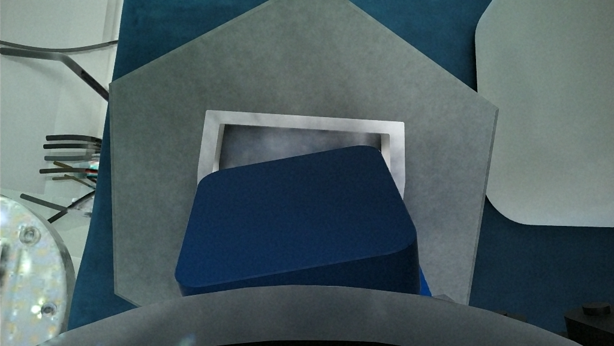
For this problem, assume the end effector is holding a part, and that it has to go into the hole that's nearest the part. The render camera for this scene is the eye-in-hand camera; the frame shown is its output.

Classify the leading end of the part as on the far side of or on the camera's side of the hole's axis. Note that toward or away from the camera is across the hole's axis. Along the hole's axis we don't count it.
Far side
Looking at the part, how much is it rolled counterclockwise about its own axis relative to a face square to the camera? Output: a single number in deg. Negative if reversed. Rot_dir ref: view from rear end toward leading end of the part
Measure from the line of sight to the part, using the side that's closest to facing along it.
5
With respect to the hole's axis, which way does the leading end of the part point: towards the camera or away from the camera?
Towards
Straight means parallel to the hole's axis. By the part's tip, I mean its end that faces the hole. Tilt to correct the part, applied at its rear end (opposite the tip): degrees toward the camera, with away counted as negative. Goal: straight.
13°
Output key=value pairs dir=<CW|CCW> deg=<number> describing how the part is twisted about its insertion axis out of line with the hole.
dir=CCW deg=14
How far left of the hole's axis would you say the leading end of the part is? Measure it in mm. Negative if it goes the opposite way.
-0.2
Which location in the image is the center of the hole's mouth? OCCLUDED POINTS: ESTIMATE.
[300, 204]
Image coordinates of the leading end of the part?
[302, 225]
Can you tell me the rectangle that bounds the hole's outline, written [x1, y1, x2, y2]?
[209, 123, 396, 279]
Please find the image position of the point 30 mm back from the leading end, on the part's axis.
[307, 277]
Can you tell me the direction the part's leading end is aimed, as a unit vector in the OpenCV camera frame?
[-0.06, -0.45, 0.89]
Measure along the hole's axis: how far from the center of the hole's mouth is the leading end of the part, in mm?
10.3 mm
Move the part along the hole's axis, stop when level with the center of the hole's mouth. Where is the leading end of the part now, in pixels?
[301, 216]
